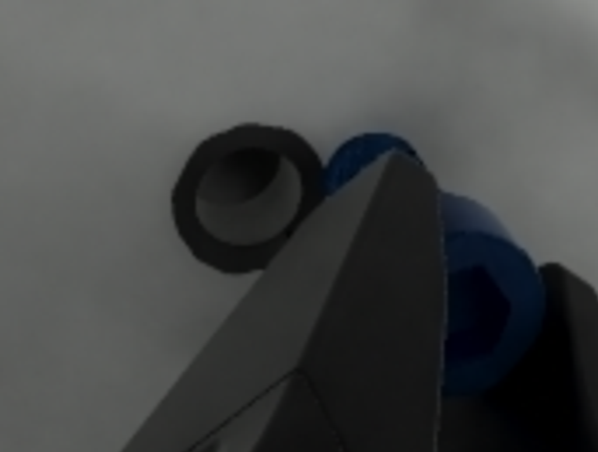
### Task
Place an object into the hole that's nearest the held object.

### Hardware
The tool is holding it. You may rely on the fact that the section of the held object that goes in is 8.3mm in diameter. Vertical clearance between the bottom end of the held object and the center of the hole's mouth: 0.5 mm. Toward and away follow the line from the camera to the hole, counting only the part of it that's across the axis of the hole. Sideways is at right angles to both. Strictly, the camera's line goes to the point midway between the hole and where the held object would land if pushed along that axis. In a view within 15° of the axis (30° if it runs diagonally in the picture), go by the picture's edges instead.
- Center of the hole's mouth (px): (250, 198)
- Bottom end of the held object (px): (372, 176)
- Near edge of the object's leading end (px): (349, 135)
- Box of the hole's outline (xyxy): [195, 148, 303, 249]
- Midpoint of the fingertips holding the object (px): (429, 242)
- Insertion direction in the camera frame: [-0.32, -0.26, 0.91]
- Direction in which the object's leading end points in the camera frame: [-0.32, -0.26, 0.91]
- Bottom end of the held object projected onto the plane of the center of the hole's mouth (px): (371, 174)
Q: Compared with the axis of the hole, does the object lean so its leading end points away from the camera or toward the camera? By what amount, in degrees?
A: 0 deg
